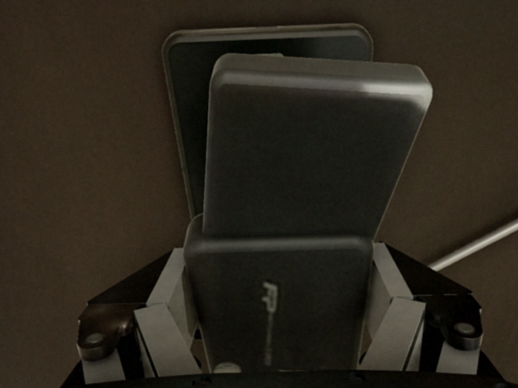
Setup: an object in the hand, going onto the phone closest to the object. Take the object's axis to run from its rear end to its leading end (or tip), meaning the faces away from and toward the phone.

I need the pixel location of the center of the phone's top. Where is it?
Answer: [275, 219]
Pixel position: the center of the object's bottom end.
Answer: [284, 247]
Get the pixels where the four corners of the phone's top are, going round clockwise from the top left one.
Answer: [157, 35], [375, 27], [350, 336], [212, 341]
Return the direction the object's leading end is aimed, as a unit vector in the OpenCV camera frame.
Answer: [-0.01, -0.65, 0.76]
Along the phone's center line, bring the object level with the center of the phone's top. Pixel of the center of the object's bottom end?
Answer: [282, 193]
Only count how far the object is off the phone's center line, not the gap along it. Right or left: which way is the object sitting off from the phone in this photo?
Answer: right
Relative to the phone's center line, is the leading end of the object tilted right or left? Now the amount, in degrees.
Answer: 1° right
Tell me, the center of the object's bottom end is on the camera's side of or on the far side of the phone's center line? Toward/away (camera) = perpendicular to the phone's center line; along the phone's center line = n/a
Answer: Camera's side
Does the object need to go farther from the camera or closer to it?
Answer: Farther from the camera, by 12.5 mm.
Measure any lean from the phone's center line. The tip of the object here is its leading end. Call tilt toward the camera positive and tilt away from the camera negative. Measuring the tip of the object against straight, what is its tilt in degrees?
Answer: +5°
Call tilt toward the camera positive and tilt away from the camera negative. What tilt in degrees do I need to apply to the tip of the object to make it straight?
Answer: -5°
